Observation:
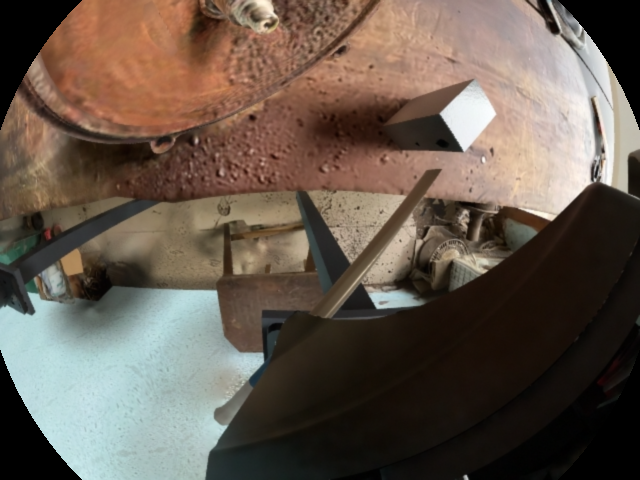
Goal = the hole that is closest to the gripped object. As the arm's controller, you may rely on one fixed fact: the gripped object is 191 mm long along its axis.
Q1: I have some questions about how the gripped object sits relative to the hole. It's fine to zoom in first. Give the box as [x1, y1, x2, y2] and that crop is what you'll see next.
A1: [370, 100, 510, 240]
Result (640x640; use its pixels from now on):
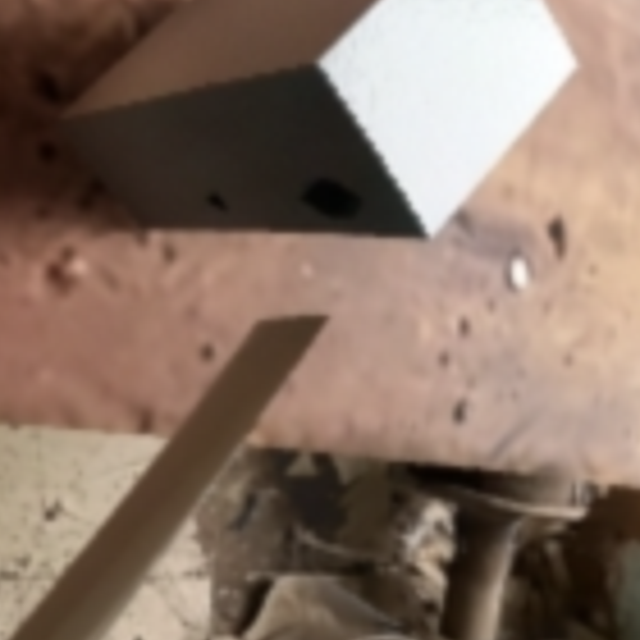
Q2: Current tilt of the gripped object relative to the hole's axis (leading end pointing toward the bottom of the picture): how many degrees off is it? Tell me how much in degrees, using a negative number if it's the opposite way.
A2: -6
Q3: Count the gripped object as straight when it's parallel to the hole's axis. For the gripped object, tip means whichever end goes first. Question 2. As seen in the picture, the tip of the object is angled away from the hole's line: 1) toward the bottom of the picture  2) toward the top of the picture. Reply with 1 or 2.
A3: 2
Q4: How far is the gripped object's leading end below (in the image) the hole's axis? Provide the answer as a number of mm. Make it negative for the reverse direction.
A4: 6.7
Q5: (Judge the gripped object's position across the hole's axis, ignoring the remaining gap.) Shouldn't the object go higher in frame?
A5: Yes
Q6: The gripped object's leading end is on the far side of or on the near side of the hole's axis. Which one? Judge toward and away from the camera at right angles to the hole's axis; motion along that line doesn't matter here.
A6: Near side
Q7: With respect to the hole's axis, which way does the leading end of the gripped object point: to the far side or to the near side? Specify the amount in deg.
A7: Far side, 11°
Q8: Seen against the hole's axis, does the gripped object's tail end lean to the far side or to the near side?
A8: Near side
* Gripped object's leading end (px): (292, 318)
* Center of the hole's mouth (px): (329, 199)
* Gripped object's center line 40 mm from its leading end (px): (111, 568)
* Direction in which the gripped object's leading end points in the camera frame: [0.64, -0.77, 0.06]
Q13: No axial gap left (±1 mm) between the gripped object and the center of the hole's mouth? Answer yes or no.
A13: No
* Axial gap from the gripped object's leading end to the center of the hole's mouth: 18.4 mm
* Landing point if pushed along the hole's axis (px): (378, 224)
